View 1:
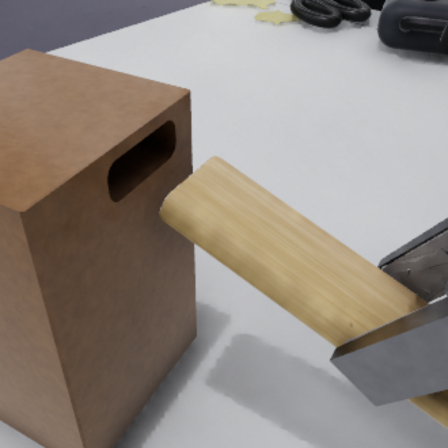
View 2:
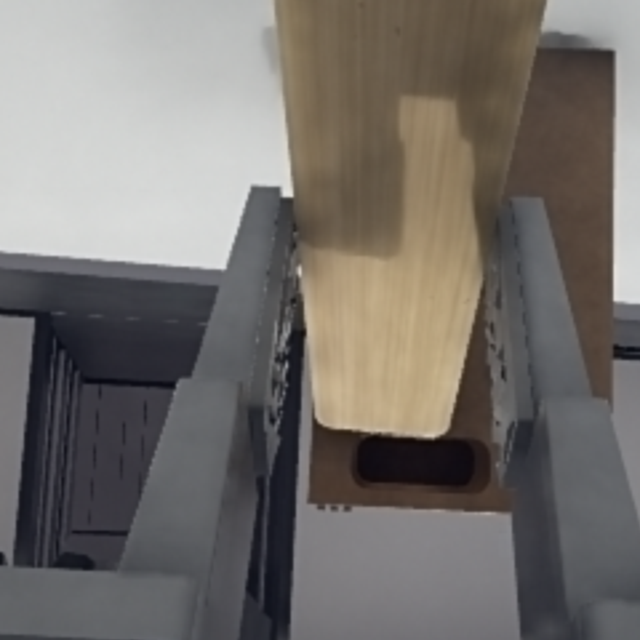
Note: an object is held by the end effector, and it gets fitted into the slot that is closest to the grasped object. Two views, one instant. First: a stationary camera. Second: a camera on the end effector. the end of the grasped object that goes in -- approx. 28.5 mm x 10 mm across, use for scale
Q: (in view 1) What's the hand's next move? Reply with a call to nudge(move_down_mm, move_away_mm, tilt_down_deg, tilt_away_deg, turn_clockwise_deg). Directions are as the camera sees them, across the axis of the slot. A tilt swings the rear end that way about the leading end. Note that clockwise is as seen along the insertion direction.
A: nudge(-2.6, -13.3, -17, -13, -2)
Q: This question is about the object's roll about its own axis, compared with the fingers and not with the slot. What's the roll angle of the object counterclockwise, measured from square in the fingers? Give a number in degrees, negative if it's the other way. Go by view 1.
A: -2
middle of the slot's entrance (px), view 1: [144, 159]
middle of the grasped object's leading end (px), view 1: [187, 183]
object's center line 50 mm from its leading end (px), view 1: [335, 289]
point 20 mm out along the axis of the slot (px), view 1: [210, 180]
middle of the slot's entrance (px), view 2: [420, 463]
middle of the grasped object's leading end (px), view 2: [382, 413]
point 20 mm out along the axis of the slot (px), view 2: [424, 465]
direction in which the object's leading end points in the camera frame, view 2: [0.01, 0.49, 0.87]
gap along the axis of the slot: 7.4 mm
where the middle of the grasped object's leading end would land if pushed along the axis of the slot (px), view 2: [382, 414]
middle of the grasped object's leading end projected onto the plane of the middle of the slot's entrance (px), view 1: [164, 176]
